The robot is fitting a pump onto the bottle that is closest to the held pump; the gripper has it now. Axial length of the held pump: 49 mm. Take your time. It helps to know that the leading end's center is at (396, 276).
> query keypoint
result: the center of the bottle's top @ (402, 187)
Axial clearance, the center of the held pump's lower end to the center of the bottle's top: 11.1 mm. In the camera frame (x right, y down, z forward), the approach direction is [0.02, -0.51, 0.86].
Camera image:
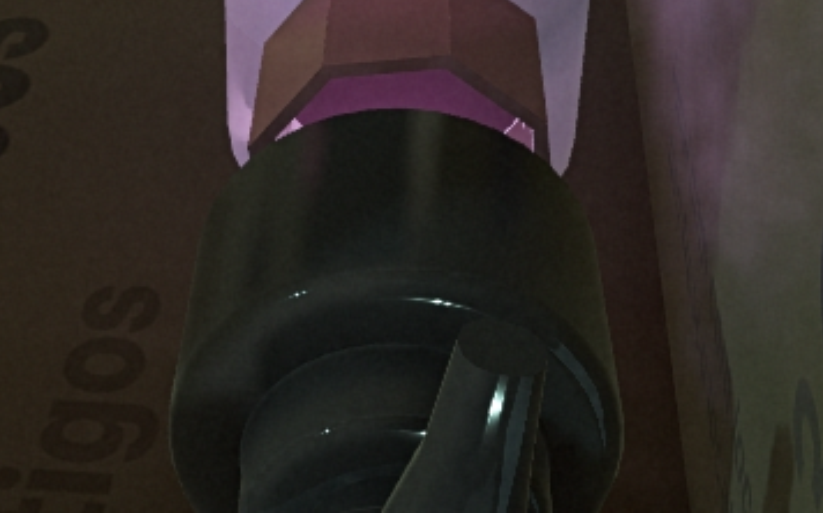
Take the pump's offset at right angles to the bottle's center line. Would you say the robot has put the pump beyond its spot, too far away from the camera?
Yes
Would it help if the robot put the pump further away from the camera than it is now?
No
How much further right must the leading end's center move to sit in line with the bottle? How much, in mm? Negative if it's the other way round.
0
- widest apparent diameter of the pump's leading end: 399 px
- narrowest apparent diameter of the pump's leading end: 315 px
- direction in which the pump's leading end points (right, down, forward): [0.02, -0.51, 0.86]
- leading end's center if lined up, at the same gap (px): (401, 261)
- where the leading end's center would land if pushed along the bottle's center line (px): (397, 202)
